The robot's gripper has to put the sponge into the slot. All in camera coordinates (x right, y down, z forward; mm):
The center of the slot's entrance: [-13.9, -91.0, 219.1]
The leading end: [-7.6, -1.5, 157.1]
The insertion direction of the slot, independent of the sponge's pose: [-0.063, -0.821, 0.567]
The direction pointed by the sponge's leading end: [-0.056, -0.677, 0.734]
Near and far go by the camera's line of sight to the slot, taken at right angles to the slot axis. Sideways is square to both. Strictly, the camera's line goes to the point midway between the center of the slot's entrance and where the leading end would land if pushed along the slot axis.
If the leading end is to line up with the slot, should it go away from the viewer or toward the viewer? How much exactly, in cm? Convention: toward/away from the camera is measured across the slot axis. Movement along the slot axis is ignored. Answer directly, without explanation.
0.02 cm away

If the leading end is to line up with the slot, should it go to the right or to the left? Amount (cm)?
0.06 cm right

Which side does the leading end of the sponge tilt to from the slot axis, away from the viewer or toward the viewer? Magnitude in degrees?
13 degrees away

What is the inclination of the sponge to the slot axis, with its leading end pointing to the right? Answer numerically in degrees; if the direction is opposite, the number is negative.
0
